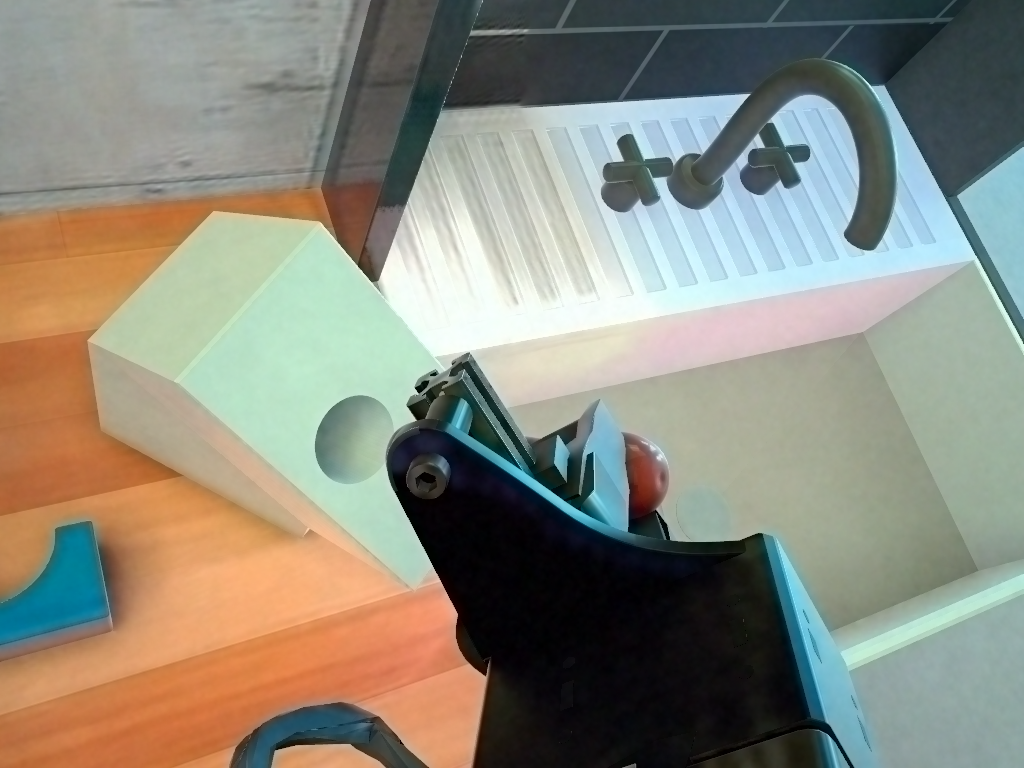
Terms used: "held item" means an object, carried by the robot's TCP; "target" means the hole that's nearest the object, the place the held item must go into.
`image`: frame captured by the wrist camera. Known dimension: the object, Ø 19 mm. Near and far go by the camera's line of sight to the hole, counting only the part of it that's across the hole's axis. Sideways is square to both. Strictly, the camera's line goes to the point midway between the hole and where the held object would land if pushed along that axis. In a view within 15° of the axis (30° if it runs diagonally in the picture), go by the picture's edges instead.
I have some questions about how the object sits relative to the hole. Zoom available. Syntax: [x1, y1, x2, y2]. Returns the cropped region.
[280, 340, 470, 530]
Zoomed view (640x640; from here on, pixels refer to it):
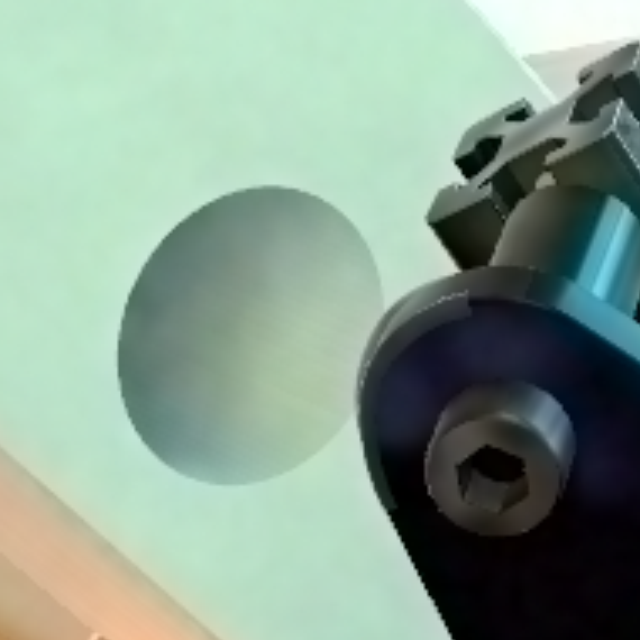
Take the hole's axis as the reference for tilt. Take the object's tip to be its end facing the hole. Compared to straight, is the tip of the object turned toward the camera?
Yes
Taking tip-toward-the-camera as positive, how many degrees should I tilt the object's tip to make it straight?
-6.9 degrees
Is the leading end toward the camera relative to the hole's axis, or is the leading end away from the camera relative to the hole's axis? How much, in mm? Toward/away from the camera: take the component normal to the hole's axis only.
away, 6 mm
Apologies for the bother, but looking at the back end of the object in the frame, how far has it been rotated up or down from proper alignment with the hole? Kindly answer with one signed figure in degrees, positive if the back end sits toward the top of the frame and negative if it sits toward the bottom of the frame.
+12.4°
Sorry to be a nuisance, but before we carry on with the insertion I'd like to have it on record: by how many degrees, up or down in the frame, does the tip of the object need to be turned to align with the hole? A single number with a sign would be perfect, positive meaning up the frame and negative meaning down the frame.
+12.4°
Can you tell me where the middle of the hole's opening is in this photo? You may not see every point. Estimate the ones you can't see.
[254, 336]
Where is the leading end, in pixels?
[423, 390]
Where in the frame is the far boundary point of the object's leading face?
[492, 423]
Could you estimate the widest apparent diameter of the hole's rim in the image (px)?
309 px
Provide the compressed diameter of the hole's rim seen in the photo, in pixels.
254 px
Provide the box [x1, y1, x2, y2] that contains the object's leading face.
[343, 280, 497, 499]
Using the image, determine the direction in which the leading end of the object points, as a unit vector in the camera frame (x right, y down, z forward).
[-0.79, -0.02, 0.61]
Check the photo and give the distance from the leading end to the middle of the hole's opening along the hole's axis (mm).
14 mm
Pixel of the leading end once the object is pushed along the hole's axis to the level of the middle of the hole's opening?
[323, 348]
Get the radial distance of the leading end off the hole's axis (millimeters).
6 mm
